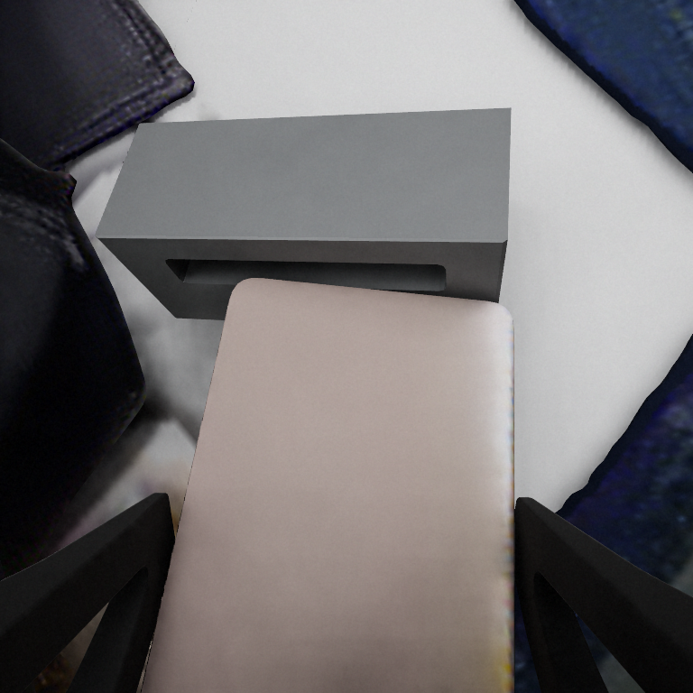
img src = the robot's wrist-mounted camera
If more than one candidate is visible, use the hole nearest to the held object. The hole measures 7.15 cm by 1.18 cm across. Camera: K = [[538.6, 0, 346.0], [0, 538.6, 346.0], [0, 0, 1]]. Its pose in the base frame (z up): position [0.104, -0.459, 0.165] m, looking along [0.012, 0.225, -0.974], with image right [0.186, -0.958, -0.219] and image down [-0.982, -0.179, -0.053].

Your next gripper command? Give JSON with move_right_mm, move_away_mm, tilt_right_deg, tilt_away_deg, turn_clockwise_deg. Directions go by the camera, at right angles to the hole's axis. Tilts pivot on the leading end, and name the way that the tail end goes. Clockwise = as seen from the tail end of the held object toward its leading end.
{"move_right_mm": -18.6, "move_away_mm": -1.6, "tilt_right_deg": -1, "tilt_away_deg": -1, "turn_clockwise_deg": -10}
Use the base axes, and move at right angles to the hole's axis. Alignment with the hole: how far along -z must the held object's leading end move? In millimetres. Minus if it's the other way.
-6
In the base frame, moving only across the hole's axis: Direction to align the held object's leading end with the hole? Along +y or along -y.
+y
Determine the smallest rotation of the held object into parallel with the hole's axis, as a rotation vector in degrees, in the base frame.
[-1, 2, -1]
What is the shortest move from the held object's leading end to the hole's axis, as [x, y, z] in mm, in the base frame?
[0.3, 17.5, 6.3]
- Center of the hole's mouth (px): (301, 274)
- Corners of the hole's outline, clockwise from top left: (162, 258), (445, 264), (446, 291), (182, 283)
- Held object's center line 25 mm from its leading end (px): (361, 389)
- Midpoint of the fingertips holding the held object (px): (342, 517)
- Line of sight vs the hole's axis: 60°
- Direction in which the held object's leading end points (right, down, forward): [0.12, -0.92, 0.38]
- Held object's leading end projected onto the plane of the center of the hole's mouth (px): (373, 290)
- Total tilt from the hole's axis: 2°
